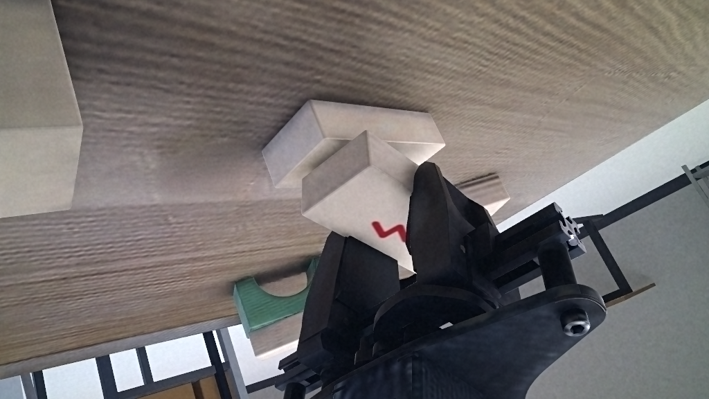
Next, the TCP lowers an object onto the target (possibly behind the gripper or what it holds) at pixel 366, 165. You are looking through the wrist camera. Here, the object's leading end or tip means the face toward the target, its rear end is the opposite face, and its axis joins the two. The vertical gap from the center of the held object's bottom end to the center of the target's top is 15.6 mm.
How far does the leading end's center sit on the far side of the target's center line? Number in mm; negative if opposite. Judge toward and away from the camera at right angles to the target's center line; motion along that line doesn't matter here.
-2.8
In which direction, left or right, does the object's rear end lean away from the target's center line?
Left
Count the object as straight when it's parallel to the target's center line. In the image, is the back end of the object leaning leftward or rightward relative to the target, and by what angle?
Leftward, 13°
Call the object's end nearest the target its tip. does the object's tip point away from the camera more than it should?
yes
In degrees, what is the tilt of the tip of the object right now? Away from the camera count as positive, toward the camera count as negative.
+23°
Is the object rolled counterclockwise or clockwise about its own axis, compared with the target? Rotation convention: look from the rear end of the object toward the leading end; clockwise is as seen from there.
Clockwise
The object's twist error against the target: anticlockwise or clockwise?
The twist error is clockwise.
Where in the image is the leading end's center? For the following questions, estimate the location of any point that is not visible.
(397, 195)
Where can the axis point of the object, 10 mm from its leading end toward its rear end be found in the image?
(400, 219)
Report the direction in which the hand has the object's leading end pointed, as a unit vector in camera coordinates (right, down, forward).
[-0.06, -0.77, 0.64]
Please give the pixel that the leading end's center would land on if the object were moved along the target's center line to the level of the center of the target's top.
(379, 156)
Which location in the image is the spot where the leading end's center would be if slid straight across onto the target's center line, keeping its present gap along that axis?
(383, 204)
